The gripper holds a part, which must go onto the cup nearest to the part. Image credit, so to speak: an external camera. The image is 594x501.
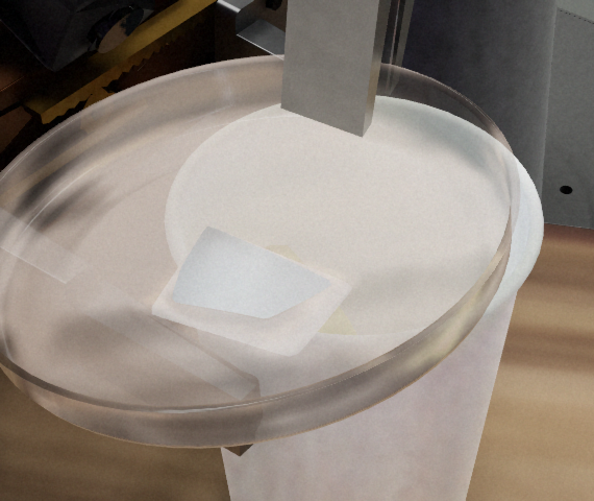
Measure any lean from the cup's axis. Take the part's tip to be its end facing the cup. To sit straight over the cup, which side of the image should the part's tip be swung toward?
Left
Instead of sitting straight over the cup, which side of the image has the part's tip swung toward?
Right
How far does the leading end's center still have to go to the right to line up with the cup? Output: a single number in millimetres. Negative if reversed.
19
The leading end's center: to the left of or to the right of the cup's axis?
Left
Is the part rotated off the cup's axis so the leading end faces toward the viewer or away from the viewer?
Toward
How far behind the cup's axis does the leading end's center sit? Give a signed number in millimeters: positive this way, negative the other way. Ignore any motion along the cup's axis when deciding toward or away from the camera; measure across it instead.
-30
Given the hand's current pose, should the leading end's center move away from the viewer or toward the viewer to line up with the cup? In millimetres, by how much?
30 mm away
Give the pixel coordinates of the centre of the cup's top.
(355, 206)
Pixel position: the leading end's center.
(249, 260)
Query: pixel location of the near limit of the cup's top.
(360, 344)
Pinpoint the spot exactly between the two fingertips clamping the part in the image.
(341, 90)
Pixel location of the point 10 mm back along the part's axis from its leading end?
(238, 213)
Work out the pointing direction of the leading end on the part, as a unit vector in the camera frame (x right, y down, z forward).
[0.12, 0.77, 0.63]
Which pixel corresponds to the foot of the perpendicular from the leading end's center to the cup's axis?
(357, 147)
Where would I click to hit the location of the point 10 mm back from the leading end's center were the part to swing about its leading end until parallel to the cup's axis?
(247, 215)
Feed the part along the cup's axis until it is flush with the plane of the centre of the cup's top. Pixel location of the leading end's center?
(251, 320)
